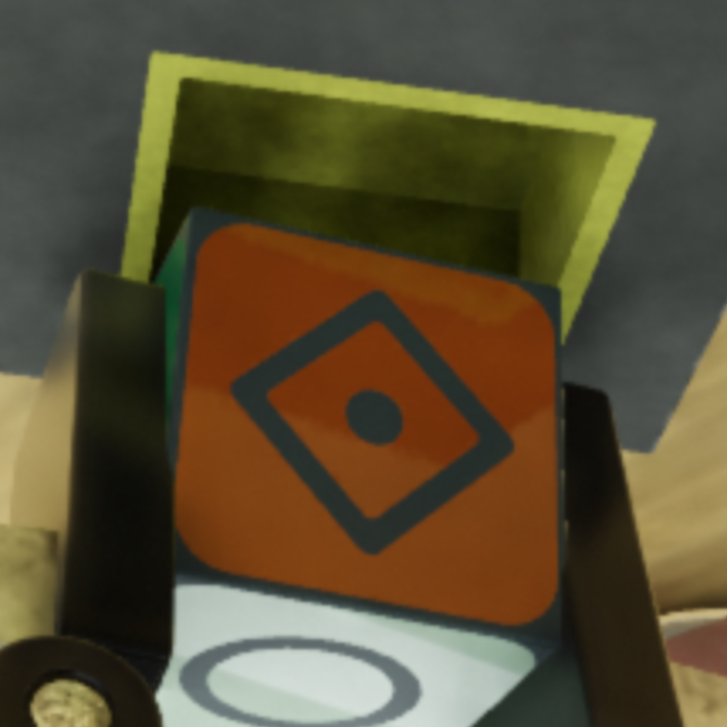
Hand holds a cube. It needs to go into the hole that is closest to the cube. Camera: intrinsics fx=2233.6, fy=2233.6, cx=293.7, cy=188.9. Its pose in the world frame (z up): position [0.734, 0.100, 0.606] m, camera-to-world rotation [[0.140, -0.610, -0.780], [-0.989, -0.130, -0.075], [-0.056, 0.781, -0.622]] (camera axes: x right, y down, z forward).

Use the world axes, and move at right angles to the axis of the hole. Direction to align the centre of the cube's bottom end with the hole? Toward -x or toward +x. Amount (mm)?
+x, 8.8 mm

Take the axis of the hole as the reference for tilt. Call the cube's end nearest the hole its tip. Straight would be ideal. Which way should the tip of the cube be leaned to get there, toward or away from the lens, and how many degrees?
Away from the lens, 3°

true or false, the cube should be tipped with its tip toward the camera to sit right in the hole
false

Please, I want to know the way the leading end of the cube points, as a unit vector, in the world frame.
[0.06, 0.01, -1.00]

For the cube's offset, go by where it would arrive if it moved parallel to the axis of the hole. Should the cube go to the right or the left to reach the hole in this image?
The right

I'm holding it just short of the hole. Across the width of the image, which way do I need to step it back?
To the right.

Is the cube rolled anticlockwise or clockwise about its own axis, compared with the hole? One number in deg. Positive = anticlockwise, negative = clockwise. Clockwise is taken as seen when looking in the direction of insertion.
-10

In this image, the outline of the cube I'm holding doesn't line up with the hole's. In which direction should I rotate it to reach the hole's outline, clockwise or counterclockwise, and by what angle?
Counterclockwise, 10°.

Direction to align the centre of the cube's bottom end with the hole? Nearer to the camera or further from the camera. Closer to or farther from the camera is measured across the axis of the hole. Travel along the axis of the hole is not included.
Nearer

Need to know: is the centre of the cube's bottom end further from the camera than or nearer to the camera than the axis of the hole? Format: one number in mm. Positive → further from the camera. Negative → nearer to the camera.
8.5

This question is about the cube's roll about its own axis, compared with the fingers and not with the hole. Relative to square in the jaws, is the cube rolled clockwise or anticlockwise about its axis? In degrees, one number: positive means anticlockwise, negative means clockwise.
1

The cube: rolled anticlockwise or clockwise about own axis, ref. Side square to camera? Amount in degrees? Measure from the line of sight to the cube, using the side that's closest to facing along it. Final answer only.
Clockwise, 17°

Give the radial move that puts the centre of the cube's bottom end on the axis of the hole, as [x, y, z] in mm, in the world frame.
[8.8, -2.0, 0.0]
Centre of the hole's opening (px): [364, 238]
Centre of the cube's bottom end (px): [319, 339]
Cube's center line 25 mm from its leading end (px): [303, 632]
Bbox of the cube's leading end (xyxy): [98, 202, 562, 455]
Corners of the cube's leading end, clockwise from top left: [192, 202], [562, 286], [427, 455], [98, 388]
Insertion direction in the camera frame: [0.06, -0.78, 0.62]
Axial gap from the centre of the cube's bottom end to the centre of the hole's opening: 3.9 mm
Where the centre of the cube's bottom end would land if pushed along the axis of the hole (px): [322, 299]
